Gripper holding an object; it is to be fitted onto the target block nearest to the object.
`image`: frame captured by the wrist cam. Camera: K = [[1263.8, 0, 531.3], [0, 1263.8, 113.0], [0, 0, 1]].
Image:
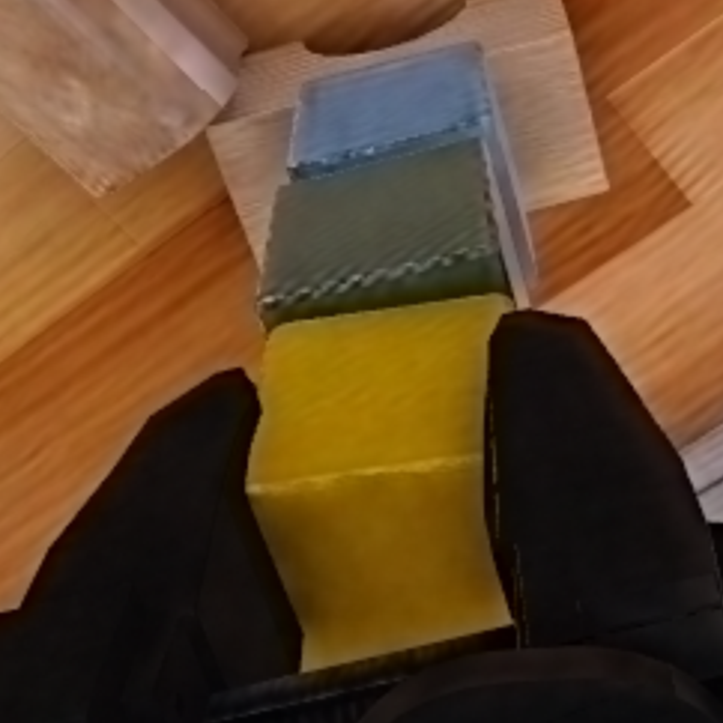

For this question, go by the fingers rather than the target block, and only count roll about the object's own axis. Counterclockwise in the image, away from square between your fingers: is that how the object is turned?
No

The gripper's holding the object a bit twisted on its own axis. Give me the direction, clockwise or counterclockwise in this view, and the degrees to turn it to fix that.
Counterclockwise, 6°

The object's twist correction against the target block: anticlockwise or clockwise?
The twist correction is anticlockwise.

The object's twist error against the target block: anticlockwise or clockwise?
The twist error is clockwise.

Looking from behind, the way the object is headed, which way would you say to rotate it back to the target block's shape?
Counterclockwise.

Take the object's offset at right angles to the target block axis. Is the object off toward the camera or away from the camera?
away from the camera
